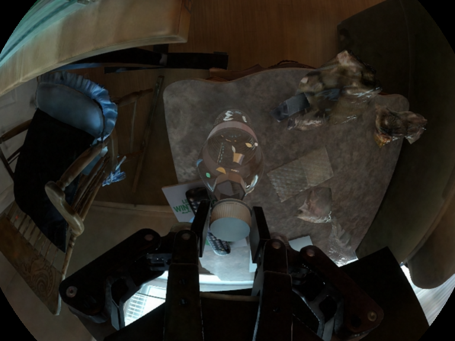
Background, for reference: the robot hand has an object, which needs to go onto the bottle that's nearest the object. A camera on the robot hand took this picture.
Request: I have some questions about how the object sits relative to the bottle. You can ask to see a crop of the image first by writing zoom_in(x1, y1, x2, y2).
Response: zoom_in(190, 150, 290, 250)
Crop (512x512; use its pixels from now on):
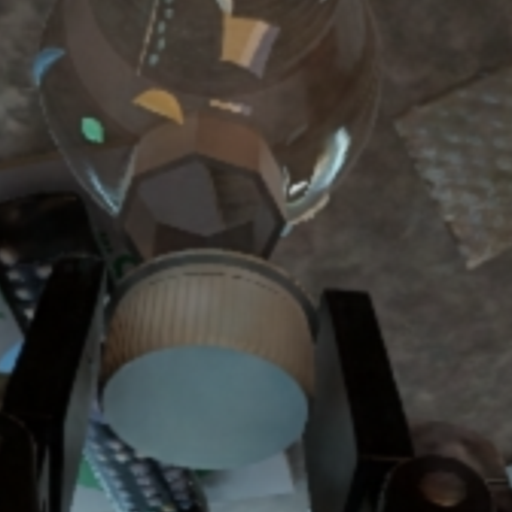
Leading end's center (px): (210, 327)
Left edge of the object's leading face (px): (103, 319)
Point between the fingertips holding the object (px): (208, 330)
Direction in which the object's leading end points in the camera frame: [0.07, -0.54, 0.84]
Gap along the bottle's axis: 8.2 mm
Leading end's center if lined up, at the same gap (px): (197, 261)
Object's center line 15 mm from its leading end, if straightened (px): (207, 404)
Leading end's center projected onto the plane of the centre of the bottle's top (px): (212, 290)

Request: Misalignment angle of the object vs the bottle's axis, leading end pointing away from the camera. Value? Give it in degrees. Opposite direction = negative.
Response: -4

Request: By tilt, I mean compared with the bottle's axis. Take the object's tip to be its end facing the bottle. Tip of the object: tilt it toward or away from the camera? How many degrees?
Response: Away, 4°

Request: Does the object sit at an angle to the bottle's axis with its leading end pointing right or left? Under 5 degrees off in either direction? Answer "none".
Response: none

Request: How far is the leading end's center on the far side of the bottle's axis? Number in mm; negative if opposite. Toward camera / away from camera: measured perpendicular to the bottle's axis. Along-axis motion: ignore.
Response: 11.9
